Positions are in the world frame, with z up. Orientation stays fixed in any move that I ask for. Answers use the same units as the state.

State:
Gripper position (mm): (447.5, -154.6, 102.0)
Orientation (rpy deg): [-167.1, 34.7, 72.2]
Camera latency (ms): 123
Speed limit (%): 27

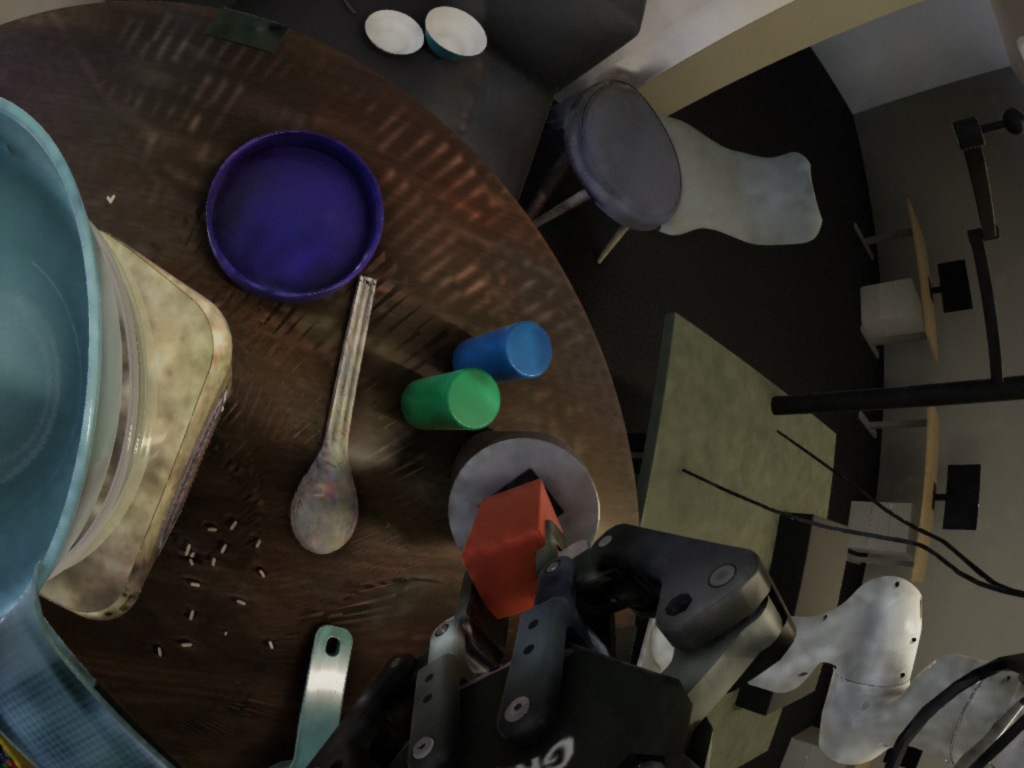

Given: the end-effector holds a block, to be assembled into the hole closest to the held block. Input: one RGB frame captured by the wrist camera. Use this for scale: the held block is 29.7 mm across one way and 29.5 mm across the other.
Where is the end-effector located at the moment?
(447.5, -154.6, 102.0)
